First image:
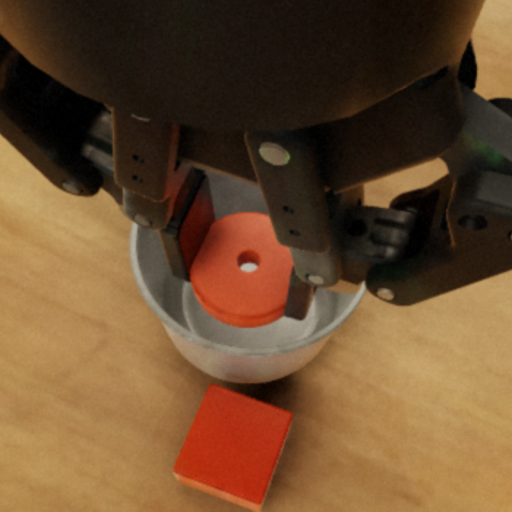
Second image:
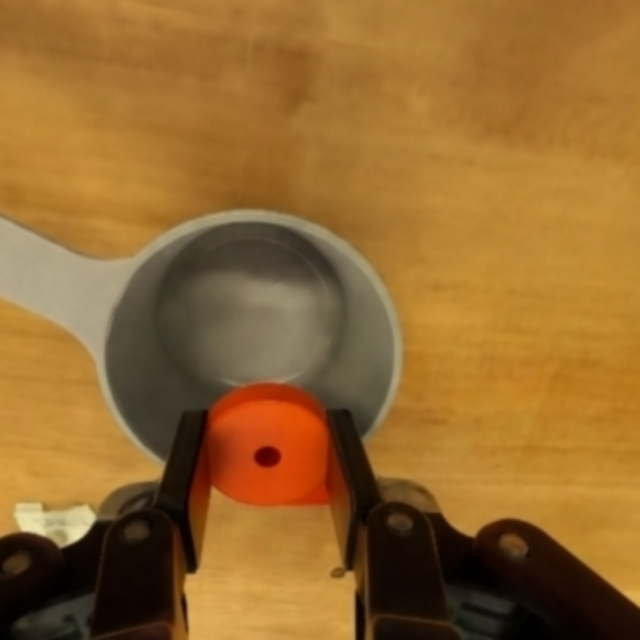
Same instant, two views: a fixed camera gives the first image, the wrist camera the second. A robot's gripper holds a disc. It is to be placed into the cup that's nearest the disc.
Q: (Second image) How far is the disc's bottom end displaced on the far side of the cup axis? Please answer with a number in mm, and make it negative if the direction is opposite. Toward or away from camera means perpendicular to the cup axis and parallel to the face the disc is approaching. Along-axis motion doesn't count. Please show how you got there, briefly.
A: The second image: leading end at (268, 436), cup at (253, 375)
The first image: leading end at (249, 274), cup at (255, 238)
Let g be the gap along the axis, d the offset away from the second image's camera, and s the offset to the right in the second image
s ≈ 3.4 mm
In the second image it looks 18.0 mm out along the axis: 0.42 g + 0.91 d - 0.03 s = 18.0
In the first image it looks -12.3 mm out along the axis: 0.49 g - 0.84 d - 0.24 s = -12.3
Solving: g = 6.0 mm, d = 17.1 mm
So: 17.1
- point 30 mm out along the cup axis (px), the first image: (259, 192)
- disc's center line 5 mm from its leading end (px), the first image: (248, 269)
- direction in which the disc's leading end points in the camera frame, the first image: [-0.11, 0.42, 0.90]
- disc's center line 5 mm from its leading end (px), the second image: (268, 447)
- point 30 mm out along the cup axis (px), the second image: (254, 432)
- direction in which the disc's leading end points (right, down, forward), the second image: [-0.04, -0.51, 0.86]
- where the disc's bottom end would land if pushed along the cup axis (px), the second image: (267, 425)
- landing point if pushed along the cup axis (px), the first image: (248, 282)
